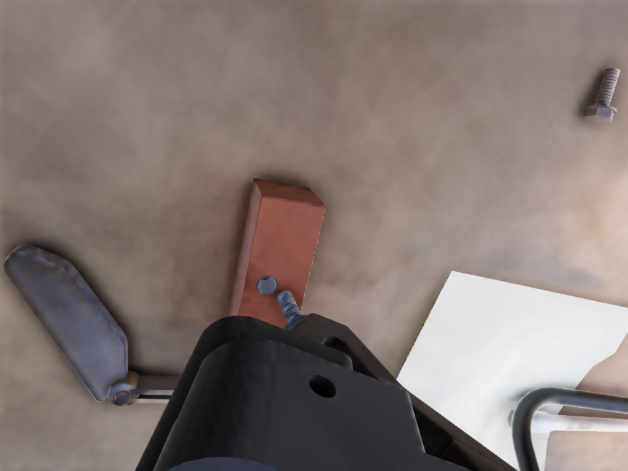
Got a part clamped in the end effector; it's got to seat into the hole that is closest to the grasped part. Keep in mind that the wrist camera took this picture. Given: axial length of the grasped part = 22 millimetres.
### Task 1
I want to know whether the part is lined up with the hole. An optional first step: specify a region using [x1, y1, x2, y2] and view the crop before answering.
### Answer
[230, 240, 330, 340]
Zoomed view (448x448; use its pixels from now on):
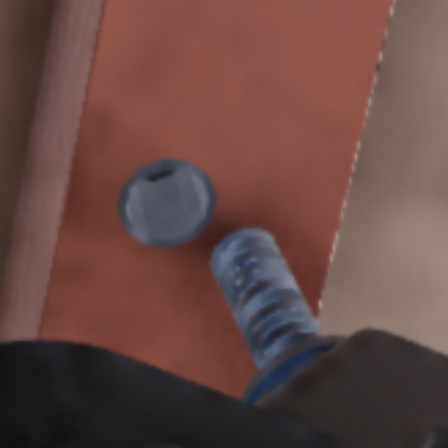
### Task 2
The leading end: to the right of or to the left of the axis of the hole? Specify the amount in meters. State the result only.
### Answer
right, 0.0047 m
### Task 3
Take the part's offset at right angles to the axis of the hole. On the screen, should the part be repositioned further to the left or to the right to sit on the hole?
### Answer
It should be repositioned further to the left.
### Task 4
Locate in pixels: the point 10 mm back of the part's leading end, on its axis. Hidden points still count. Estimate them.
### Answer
[282, 335]
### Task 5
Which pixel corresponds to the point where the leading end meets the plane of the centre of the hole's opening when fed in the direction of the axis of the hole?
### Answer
[239, 244]
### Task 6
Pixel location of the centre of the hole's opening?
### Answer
[167, 203]
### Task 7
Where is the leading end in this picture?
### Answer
[243, 255]
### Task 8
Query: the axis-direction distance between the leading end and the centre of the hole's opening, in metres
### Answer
0.0021 m
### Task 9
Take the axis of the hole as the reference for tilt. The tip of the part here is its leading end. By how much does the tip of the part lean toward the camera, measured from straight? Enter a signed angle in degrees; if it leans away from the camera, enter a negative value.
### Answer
13°
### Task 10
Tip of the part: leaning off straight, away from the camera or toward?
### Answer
Toward
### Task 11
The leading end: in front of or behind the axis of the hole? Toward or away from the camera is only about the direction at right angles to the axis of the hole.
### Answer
behind
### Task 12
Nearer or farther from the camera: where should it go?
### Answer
nearer
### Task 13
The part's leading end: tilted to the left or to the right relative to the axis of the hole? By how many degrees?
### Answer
left, 5°
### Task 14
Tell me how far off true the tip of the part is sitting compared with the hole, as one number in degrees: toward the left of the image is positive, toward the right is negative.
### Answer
5°
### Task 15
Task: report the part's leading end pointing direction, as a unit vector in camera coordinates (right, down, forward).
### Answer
[-0.36, -0.50, 0.79]
